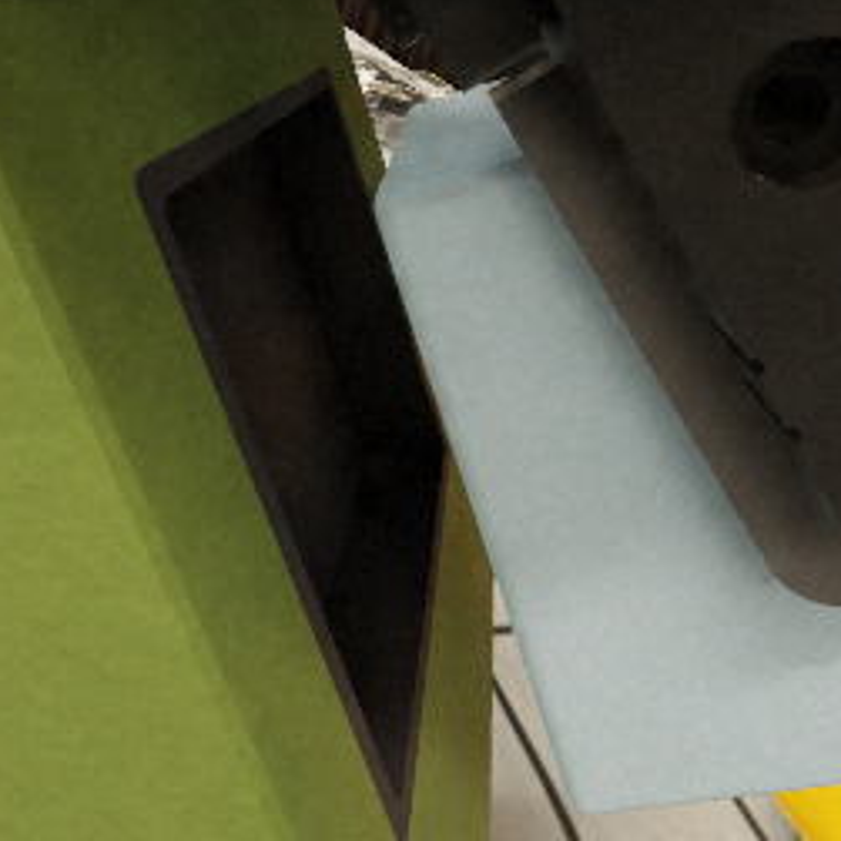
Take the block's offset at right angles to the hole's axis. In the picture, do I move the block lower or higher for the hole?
Move it higher in the picture.
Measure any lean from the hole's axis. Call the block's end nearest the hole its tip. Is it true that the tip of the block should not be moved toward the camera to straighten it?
Yes
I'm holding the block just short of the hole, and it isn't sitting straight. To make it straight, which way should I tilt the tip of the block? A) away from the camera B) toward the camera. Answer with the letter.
A
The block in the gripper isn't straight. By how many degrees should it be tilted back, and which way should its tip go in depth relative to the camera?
3.8°, tip away from the camera
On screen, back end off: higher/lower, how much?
Higher, 2.8°
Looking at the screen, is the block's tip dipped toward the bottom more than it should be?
Yes
